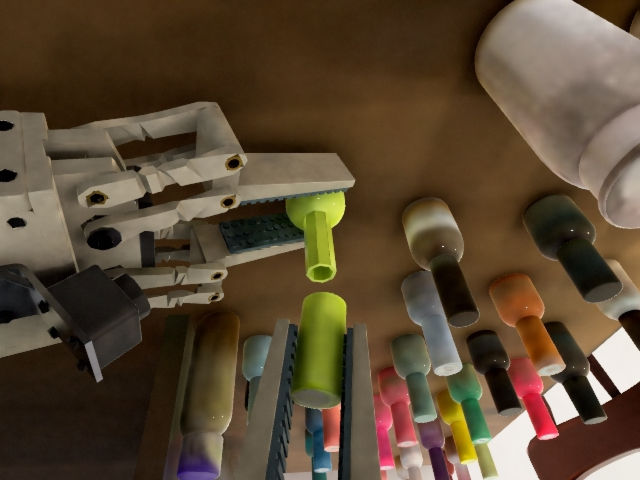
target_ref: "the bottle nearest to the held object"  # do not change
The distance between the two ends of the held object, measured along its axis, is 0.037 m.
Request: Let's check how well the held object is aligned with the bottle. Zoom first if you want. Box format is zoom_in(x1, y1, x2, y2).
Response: zoom_in(250, 200, 500, 450)
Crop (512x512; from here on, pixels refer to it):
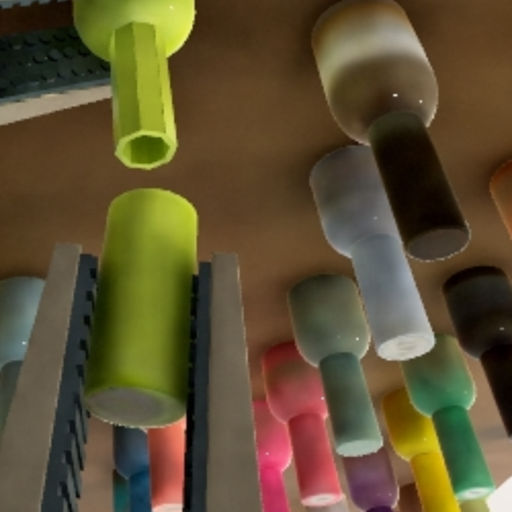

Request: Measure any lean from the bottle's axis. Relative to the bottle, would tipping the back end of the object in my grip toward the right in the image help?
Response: Yes

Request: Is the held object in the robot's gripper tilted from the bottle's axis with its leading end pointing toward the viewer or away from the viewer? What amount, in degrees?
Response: away, 1 degree

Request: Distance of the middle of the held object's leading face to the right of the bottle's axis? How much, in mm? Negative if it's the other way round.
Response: +0.3

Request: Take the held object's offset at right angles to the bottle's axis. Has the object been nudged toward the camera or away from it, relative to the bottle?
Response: Toward it
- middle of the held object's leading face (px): (152, 213)
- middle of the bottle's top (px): (145, 150)
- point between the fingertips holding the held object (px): (145, 296)
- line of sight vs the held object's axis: 55 degrees
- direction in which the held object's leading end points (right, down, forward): [0.08, -0.71, 0.70]
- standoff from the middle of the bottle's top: 18.0 mm
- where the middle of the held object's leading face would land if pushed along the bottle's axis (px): (146, 139)
